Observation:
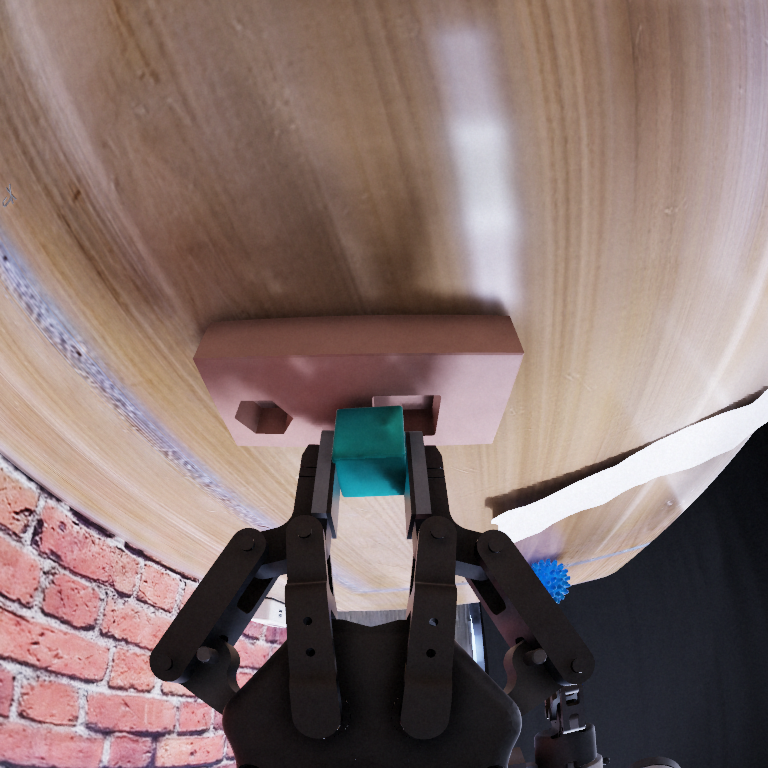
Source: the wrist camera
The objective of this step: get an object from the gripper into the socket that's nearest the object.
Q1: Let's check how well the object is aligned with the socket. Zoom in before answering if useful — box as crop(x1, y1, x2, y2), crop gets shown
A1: crop(270, 350, 520, 600)
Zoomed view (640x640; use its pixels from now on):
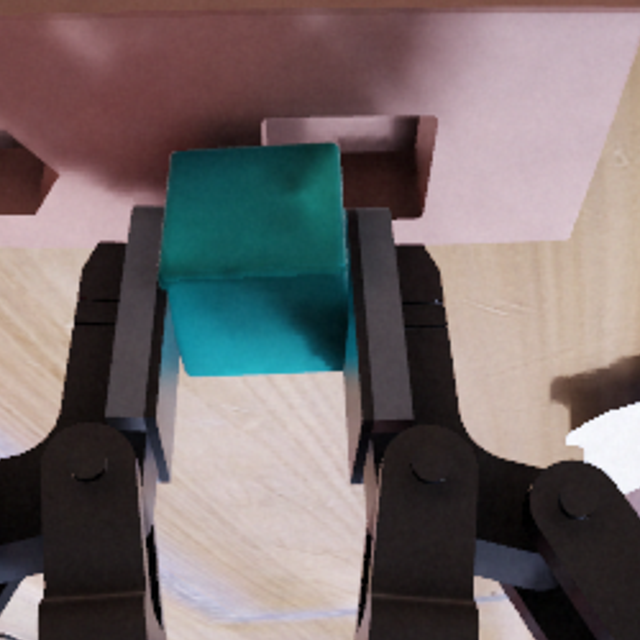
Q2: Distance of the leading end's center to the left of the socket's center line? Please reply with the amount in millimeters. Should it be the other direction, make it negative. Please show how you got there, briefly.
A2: Leading end at (261, 200), socket at (347, 172)
Gap along the axis ≈ 4.0 mm
Pushed straight in, it lands at (261, 180)
Its miss has a component of 86.0 px left
Scale that way ≈ 6.07 px/mm
Offset = 86.0 / 6.07 = 14.2 mm
So: 14.2
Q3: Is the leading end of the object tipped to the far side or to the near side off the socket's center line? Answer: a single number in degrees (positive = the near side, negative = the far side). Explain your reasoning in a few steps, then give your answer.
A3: Leading end at (261, 200)
20 mm back along its center line: (260, 299)
If it were straight, that would be at (260, 307)
The difference has a component of 7.1 px to the near side
At about 3.29 px/mm, that's 7.1 / 3.29 = 2.2 mm
Its tail end leans asin(2.2 / 20) = 6° that way, so its leading end points to the far side
So: -6
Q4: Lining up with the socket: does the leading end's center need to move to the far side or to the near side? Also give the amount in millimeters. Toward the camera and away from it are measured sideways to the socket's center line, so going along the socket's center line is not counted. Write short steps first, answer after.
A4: Leading end at (261, 200), socket at (347, 172)
Gap along the axis ≈ 4.0 mm
Pushed straight in, it lands at (261, 180)
Its miss has a component of 6.5 px to the far side
Scale that way ≈ 3.66 px/mm
Offset = 6.5 / 3.66 = 1.8 mm
So: Near side, 1.8 mm
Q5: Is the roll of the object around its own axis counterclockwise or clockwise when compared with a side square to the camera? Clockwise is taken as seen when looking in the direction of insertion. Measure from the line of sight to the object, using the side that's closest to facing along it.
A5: Counterclockwise
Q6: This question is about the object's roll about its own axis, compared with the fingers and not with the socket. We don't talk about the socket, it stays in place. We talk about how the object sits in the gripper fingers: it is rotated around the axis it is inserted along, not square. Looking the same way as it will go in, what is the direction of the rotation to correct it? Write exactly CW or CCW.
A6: CW
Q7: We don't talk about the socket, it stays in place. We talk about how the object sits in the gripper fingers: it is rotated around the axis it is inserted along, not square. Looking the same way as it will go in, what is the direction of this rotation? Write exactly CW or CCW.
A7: CCW
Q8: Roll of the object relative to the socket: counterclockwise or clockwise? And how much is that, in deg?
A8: Counterclockwise, 3 degrees
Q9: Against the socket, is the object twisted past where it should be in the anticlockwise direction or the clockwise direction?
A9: anticlockwise
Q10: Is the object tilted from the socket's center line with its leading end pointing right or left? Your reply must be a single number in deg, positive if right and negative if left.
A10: 0
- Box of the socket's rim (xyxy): [261, 115, 439, 222]
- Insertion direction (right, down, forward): [-0.01, -0.74, 0.67]
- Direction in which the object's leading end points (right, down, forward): [-0.01, -0.66, 0.75]
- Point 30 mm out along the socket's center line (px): (356, 334)
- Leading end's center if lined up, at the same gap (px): (348, 192)
